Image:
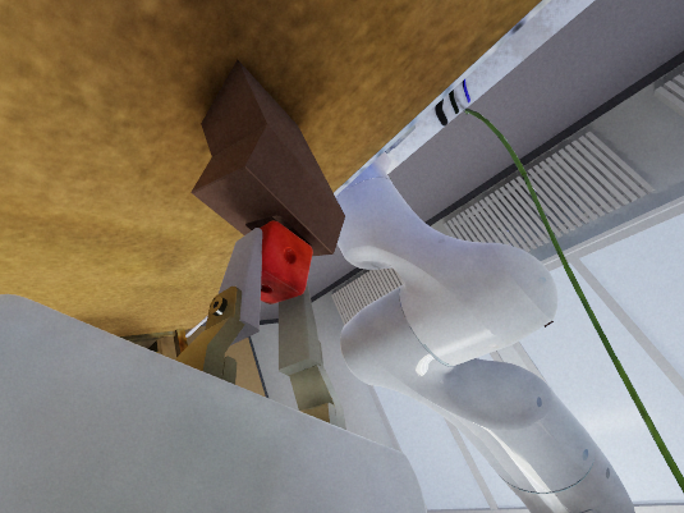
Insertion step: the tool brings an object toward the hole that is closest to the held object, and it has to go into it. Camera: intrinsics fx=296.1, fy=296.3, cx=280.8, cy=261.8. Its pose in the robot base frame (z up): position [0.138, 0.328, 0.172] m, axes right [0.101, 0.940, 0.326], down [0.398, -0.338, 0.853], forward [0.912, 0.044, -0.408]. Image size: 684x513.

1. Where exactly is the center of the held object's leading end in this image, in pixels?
(278,242)

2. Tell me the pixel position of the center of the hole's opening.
(277,235)

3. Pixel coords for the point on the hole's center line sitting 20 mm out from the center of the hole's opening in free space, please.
(267,261)

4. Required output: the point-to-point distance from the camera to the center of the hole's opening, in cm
19.6 cm

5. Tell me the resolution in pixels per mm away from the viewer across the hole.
0.7

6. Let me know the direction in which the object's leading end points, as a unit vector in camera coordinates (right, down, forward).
[0.22, -0.82, 0.53]

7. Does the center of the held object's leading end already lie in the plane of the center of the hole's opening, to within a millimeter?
No

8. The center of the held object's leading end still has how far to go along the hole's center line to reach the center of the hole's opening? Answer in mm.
8.2 mm

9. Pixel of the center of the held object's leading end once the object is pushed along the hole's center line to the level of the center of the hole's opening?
(282,231)

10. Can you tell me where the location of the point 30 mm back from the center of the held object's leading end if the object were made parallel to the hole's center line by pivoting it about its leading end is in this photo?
(260,284)

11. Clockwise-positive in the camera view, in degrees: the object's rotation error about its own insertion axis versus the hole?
-9°

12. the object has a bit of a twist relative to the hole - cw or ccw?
ccw

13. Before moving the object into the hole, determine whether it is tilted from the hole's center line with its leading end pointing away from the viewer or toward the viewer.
Away

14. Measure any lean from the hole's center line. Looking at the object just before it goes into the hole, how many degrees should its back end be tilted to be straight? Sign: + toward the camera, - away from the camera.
-9°

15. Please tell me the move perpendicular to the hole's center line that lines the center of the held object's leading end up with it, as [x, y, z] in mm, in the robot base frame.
[6.0, -3.0, -2.0]

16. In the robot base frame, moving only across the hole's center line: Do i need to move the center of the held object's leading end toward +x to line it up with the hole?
Yes

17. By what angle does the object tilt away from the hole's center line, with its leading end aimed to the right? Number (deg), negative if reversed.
-5

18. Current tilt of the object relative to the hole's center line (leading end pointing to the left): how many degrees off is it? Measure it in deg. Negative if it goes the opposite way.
5

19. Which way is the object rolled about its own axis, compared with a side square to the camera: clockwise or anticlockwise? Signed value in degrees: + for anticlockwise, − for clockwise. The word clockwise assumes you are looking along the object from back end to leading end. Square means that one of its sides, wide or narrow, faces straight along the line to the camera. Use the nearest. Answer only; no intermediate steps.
-31

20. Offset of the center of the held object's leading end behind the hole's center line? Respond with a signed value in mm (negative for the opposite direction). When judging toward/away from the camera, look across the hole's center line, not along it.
-6.8

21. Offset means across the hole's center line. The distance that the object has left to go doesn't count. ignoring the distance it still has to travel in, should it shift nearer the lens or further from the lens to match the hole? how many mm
further from the lens, 6.8 mm

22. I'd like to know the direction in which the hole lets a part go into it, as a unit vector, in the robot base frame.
[0.06, 0.62, -0.78]

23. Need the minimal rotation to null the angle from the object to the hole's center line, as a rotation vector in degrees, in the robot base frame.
[7, 5, 5]
